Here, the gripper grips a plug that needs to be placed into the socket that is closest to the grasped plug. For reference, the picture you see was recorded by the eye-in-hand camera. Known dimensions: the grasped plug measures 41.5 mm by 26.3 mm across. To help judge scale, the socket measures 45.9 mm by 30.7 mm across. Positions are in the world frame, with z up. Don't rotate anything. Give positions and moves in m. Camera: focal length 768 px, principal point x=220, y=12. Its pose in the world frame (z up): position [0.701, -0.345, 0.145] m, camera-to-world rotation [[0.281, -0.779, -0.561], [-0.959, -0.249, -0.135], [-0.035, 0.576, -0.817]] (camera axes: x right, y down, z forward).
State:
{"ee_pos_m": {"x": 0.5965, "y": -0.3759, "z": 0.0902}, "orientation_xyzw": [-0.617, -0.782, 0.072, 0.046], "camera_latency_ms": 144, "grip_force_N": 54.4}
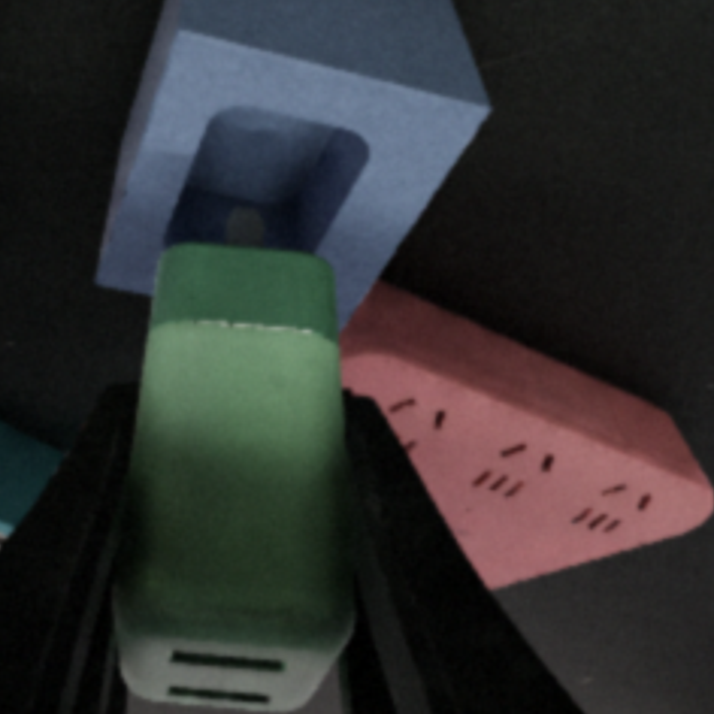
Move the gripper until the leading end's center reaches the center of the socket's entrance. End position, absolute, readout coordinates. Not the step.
{"x": 0.5927, "y": -0.3805, "z": 0.0788}
